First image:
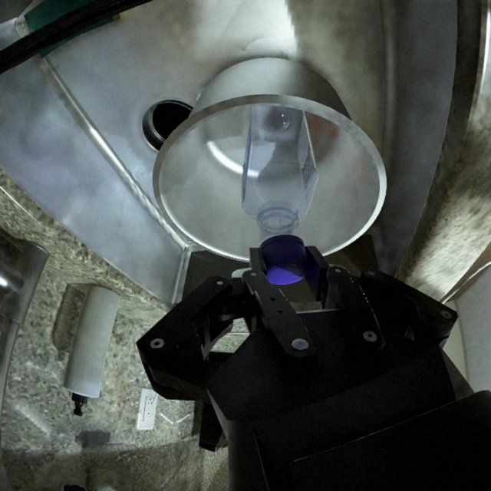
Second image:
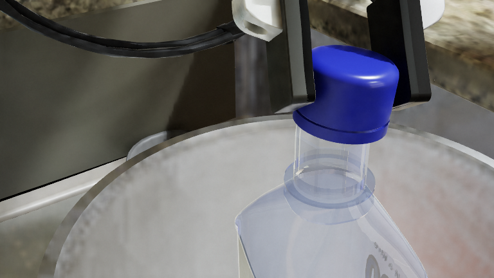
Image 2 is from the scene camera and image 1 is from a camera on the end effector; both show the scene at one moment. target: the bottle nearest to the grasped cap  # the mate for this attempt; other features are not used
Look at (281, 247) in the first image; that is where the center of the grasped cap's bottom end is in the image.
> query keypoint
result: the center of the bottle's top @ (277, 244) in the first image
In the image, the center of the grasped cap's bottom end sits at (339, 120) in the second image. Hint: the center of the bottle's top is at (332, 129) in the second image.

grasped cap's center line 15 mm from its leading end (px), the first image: (284, 266)
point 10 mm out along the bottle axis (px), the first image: (277, 257)
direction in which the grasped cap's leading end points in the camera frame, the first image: [-0.05, -0.83, 0.55]
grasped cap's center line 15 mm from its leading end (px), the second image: (347, 79)
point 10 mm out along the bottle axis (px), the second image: (334, 103)
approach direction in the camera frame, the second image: [0.02, 0.85, 0.52]
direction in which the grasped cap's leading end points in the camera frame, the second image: [-0.10, 0.87, 0.48]
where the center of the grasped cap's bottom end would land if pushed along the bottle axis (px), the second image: (339, 127)
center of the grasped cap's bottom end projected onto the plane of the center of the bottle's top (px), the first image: (281, 244)

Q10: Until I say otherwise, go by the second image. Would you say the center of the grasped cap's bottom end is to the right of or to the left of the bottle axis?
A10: right

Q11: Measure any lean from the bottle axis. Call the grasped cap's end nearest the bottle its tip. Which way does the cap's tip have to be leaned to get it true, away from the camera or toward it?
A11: Away

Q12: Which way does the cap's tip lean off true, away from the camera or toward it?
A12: Toward

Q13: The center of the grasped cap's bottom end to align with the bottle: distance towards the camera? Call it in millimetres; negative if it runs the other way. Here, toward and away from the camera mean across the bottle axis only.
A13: 1.5

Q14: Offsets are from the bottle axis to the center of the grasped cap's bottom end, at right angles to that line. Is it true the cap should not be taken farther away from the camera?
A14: Yes

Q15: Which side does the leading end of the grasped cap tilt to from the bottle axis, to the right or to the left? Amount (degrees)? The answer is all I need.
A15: 6.3° left

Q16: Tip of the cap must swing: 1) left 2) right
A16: 2

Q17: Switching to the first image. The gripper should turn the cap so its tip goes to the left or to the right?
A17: So the tip goes to the right.

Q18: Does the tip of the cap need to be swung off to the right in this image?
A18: Yes.

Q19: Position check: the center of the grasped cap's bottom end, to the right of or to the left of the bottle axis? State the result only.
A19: right

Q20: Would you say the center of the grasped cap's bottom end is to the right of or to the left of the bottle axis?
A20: right
